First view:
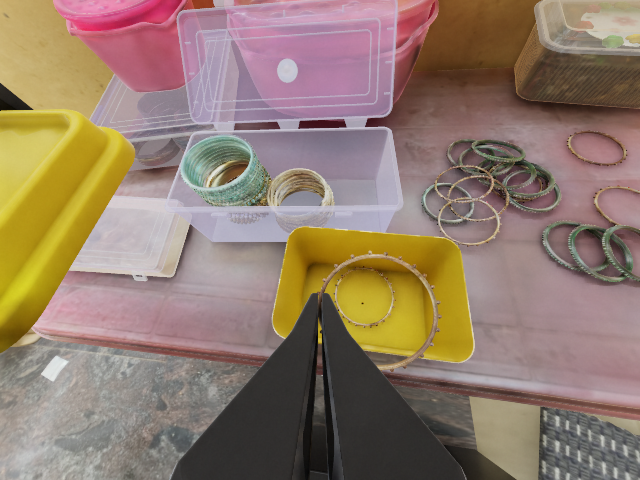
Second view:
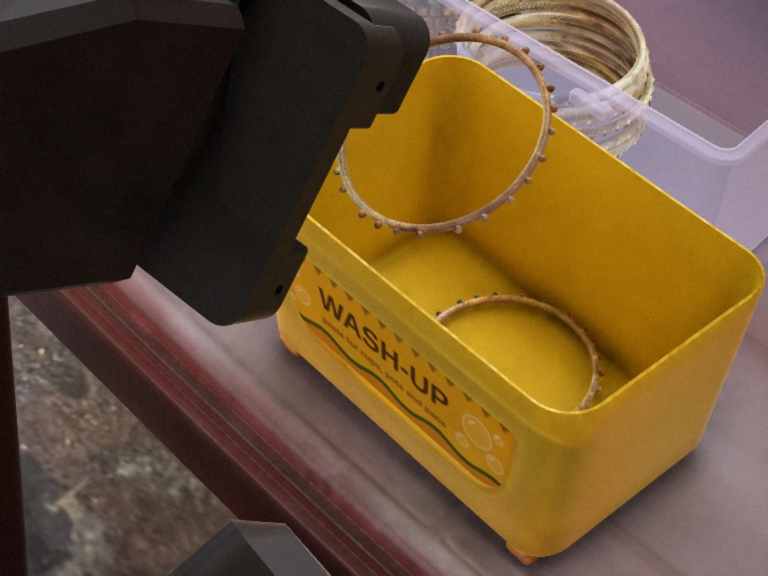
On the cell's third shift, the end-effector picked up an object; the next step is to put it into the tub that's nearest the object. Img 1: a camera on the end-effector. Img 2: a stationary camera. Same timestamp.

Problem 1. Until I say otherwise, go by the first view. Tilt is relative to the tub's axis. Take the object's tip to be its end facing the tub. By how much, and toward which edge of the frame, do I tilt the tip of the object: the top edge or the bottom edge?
28° toward the bottom edge
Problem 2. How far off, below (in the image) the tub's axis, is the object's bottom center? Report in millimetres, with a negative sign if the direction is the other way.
25
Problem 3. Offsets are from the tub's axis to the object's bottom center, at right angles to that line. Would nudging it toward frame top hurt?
No
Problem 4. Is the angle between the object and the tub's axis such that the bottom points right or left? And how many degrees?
Right, 7°
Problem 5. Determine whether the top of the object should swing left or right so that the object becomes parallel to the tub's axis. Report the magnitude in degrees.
Right, 7°
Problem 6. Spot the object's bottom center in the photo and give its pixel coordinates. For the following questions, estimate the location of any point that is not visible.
[374, 311]
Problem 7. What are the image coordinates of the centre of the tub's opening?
[368, 284]
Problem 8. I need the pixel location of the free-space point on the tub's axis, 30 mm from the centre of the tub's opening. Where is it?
[374, 270]
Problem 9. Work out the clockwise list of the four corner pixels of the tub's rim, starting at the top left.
[292, 227], [457, 239], [475, 363], [269, 334]
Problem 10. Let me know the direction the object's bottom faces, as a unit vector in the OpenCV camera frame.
[0.19, -0.05, 0.98]
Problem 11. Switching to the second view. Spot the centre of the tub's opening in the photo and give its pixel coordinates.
[503, 217]
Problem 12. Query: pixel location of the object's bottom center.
[444, 133]
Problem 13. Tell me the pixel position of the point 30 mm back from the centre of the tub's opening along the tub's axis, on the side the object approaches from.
[513, 131]
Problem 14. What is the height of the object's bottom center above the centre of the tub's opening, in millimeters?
43 mm
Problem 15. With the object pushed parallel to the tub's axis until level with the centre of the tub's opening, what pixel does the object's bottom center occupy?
[435, 258]
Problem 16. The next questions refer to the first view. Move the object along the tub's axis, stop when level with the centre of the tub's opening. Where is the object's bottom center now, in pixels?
[366, 321]
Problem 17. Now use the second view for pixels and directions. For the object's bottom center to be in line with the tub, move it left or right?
Right
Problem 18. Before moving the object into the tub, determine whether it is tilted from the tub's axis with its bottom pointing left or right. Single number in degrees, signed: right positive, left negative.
22
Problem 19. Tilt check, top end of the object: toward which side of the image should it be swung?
Right
